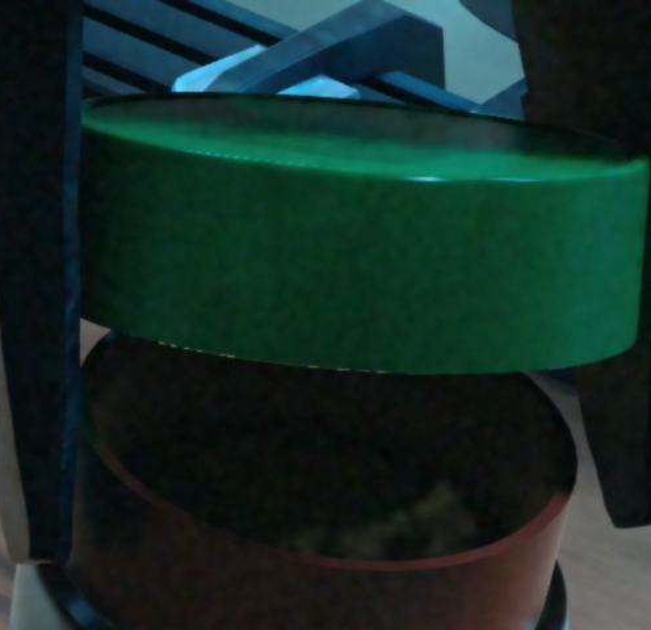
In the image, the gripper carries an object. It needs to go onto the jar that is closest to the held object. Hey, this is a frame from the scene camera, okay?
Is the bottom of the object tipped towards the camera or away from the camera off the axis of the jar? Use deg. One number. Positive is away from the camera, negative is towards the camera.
-18

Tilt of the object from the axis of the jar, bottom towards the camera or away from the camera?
towards

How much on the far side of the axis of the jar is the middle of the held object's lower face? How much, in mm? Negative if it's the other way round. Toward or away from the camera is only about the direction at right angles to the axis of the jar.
2.3

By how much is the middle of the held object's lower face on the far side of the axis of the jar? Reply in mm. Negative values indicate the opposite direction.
2.3

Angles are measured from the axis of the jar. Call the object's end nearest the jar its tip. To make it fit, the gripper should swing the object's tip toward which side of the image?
Left

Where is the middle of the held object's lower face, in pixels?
(343, 307)

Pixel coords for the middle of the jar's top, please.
(329, 417)

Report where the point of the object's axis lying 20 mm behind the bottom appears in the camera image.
(357, 134)

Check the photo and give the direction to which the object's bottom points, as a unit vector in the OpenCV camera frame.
[-0.09, 0.98, 0.19]

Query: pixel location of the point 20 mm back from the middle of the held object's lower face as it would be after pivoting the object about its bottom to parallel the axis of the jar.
(374, 152)

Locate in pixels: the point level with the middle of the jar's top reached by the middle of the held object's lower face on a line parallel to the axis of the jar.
(323, 405)

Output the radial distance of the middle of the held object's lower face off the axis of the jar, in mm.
2.5 mm
